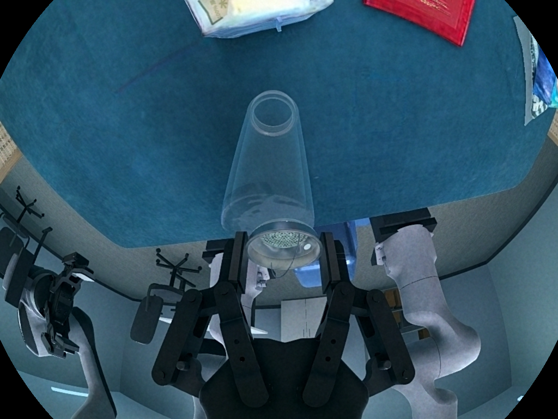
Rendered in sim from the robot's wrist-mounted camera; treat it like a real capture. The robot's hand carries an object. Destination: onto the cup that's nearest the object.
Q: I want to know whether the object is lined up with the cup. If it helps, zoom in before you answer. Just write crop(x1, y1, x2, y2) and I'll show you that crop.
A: crop(170, 130, 390, 350)
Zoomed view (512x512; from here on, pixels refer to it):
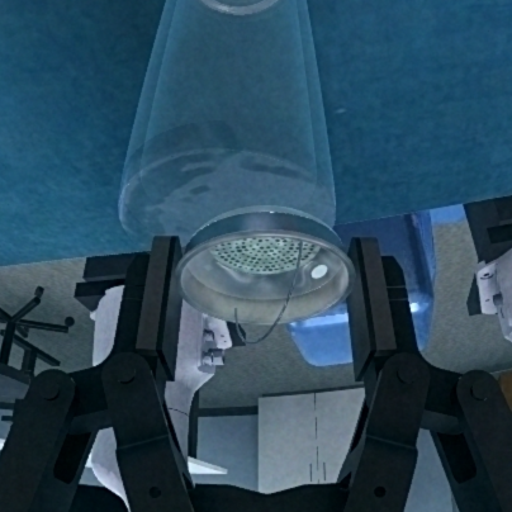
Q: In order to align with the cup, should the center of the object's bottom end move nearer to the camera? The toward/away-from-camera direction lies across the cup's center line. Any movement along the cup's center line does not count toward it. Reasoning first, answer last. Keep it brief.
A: Leading end at [264, 243], cup at [226, 223]
Gap along the axis ≈ 5.1 mm
Pushed straight on, it lands at [264, 229]
Its miss has a component of 5.1 px further from the camera
Scale that way ≈ 1.84 px/mm
Offset = 5.1 / 1.84 = 2.8 mm
=> Yes
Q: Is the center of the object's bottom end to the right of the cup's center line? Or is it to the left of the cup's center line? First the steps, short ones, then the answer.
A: Leading end at [264, 243], cup at [226, 223]
Gap along the axis ≈ 5.1 mm
Pushed straight on, it lands at [264, 229]
Its miss has a component of 38.2 px to the right
Scale that way ≈ 3.29 px/mm
Offset = 38.2 / 3.29 = 11.6 mm
=> Right
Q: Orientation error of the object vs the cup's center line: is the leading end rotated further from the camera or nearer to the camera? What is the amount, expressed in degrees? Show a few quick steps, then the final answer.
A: If it were straight, the object would be seen about 58° from end-on
It's seen about 55° from end-on
Its rear end leans 58 - 55 = 3° nearer to the camera, so its leading end points further from the camera
=> 3° further
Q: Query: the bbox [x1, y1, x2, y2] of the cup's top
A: [117, 148, 335, 275]
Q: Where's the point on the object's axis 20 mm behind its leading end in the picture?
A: [265, 301]
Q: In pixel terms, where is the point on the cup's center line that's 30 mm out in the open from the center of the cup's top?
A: [222, 314]
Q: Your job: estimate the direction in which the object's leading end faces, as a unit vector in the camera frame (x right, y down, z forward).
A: [0.00, -0.75, 0.67]
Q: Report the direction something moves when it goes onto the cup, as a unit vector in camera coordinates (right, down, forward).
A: [0.00, -0.78, 0.63]
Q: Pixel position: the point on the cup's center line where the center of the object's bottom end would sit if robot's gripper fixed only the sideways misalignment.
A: [225, 237]
